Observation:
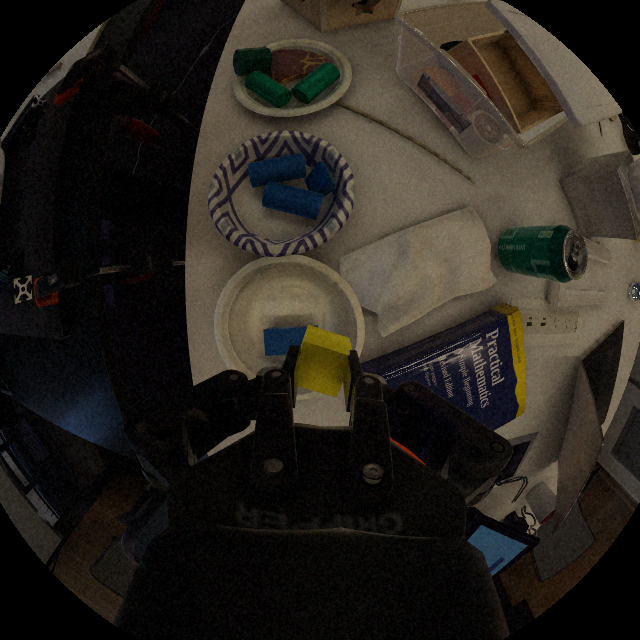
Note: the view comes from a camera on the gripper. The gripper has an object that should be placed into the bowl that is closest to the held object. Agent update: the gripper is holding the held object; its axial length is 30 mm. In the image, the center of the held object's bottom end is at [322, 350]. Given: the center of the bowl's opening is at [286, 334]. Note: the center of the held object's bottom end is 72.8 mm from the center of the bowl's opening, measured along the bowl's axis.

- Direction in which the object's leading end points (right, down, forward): [0.02, -0.29, 0.96]
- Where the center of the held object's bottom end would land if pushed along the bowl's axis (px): [322, 322]

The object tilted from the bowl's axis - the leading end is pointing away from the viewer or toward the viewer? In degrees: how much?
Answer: Toward, 2 degrees

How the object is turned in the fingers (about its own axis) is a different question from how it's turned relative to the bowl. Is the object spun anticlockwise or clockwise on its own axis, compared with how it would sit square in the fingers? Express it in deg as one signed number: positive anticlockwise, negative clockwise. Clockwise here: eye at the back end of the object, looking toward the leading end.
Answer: -15

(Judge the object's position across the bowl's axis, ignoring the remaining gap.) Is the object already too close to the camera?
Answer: Yes

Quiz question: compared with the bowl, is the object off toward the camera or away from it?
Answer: Toward it
